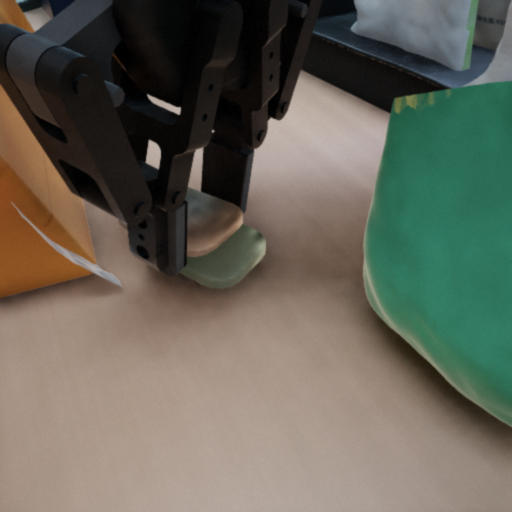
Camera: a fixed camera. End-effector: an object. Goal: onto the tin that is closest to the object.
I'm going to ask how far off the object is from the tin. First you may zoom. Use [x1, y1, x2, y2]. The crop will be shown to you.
[40, 80, 330, 370]
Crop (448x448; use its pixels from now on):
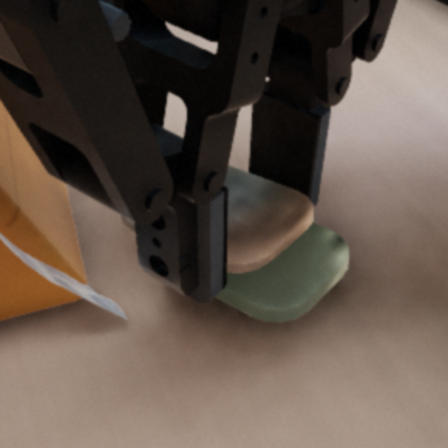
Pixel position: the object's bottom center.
(216, 215)
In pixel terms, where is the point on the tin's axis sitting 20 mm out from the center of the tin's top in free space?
(250, 187)
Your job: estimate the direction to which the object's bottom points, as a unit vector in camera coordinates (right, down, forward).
[-0.01, 0.76, 0.65]
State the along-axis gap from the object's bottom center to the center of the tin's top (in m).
0.0041
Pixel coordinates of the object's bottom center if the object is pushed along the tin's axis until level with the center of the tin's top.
(217, 226)
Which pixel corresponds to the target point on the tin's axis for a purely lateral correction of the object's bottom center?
(250, 232)
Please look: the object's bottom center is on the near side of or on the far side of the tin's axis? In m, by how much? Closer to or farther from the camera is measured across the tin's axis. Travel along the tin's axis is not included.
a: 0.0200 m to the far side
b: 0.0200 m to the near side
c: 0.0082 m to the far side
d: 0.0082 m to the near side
c
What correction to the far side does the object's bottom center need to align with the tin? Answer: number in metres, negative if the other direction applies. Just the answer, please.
-0.0082
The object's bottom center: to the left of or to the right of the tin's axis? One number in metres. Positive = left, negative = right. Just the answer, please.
0.0098
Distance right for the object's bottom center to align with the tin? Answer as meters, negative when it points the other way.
0.0098
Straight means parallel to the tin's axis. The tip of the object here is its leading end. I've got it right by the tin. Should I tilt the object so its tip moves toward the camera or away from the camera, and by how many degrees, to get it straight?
Tip away from the camera, 2°
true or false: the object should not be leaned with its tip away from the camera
false
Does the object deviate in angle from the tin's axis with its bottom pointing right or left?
right
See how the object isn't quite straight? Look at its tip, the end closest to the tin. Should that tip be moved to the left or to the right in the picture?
Left
